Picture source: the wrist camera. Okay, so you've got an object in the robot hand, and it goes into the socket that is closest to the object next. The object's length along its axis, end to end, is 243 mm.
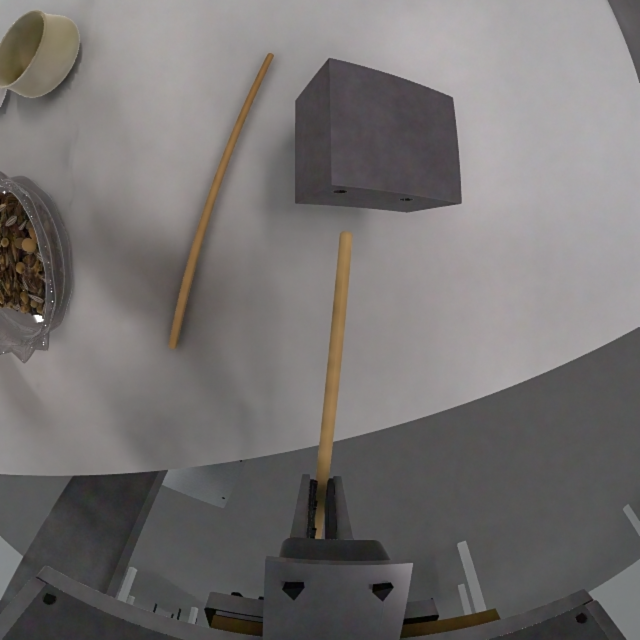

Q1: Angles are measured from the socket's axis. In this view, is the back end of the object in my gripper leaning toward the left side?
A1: Yes

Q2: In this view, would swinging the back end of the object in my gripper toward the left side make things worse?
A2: Yes

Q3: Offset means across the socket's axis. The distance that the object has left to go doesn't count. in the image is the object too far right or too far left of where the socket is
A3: too far right

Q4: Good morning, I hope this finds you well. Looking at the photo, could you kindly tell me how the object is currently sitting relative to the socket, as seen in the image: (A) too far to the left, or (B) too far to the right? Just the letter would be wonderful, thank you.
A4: B

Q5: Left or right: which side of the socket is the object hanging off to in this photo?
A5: right

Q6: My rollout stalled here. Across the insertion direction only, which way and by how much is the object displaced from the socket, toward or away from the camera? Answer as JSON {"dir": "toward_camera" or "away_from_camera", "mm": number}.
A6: {"dir": "toward_camera", "mm": 7.0}

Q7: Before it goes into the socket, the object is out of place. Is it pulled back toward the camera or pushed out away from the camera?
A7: Pulled back

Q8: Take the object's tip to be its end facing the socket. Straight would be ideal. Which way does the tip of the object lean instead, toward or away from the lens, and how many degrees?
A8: Toward the lens, 3°

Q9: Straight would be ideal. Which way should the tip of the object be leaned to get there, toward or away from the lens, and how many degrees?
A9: Away from the lens, 3°
